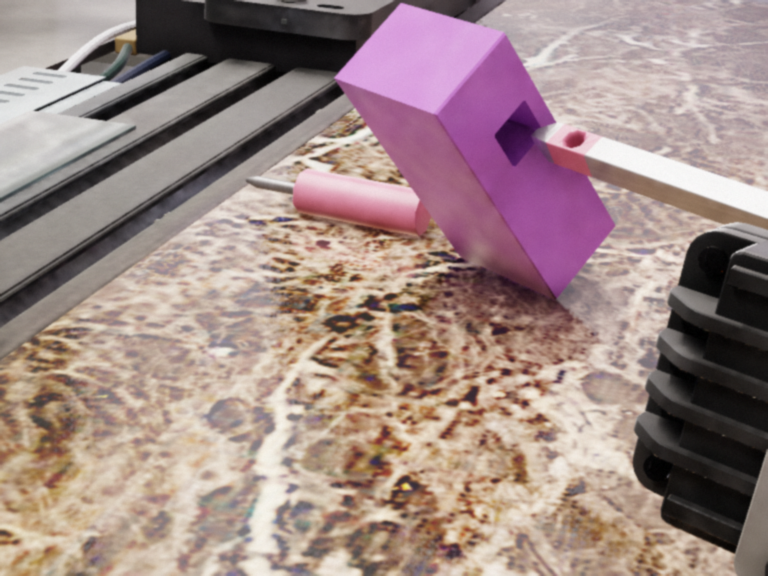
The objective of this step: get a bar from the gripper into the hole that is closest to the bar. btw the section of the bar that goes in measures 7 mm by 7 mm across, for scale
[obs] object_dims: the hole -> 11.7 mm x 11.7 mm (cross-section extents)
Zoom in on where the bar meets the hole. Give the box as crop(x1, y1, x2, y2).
crop(460, 50, 640, 230)
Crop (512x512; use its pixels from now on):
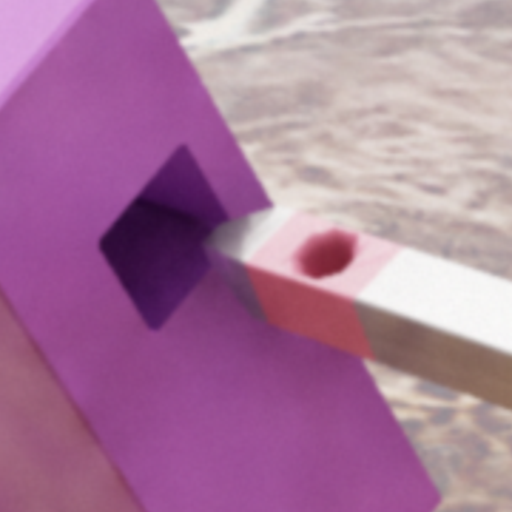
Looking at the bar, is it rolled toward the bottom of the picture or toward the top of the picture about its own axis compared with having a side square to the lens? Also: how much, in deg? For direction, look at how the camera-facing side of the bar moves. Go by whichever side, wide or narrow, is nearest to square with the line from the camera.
up, 36 degrees
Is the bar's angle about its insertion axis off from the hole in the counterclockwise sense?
No.
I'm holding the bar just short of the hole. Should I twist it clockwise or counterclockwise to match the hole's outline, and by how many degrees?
Counterclockwise, 7 degrees.
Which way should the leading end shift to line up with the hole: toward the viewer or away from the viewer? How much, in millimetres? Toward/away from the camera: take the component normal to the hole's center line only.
toward, 5.1 mm
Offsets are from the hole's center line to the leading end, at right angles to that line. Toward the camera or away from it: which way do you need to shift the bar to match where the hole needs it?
Toward
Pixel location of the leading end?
(215, 243)
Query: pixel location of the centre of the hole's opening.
(168, 238)
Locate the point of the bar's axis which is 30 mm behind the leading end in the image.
(486, 337)
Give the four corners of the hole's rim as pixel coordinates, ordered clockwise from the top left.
(183, 140), (239, 234), (153, 336), (96, 243)
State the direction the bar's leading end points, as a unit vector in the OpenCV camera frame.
[-0.64, -0.32, 0.70]
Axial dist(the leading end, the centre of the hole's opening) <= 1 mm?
yes
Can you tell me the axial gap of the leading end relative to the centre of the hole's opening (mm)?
0.4 mm
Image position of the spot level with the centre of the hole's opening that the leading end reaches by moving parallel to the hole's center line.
(211, 242)
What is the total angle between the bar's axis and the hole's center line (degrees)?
1 degree
